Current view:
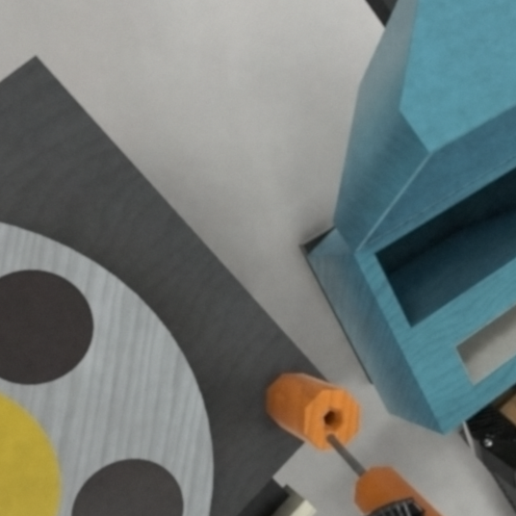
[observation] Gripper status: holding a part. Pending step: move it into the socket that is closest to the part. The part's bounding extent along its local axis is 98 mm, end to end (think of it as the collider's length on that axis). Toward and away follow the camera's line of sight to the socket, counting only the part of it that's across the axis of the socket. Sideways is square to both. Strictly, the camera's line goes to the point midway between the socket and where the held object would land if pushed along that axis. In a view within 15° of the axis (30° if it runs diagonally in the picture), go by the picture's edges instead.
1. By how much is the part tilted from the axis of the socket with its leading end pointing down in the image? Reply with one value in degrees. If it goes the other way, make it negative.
-7
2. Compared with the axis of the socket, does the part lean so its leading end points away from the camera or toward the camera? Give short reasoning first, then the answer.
Leading end at (329, 437)
50 mm back along its center line: (380, 492)
If it were straight, that would be at (399, 475)
The difference has a component of 9.2 px toward the camera
At about 3.11 px/mm, that's 9.2 / 3.11 = 3.0 mm
Its rear end leans asin(3.0 / 50) = 3° that way, so its leading end points away from the camera
=> away
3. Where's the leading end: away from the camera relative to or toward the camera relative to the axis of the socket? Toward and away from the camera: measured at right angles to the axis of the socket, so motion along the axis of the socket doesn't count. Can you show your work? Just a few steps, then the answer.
Leading end at (329, 437), socket at (332, 419)
Gap along the axis ≈ 14.5 mm
Pushed straight in, it lands at (314, 428)
Its miss has a component of 12.6 px toward the camera
Scale that way ≈ 2.5 px/mm
Offset = 12.6 / 2.5 = 5.0 mm
=> toward
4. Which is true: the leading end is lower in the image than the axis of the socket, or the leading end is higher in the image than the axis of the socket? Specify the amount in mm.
5.9 mm lower
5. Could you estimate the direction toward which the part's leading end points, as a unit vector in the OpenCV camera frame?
[-0.30, -0.13, 0.95]
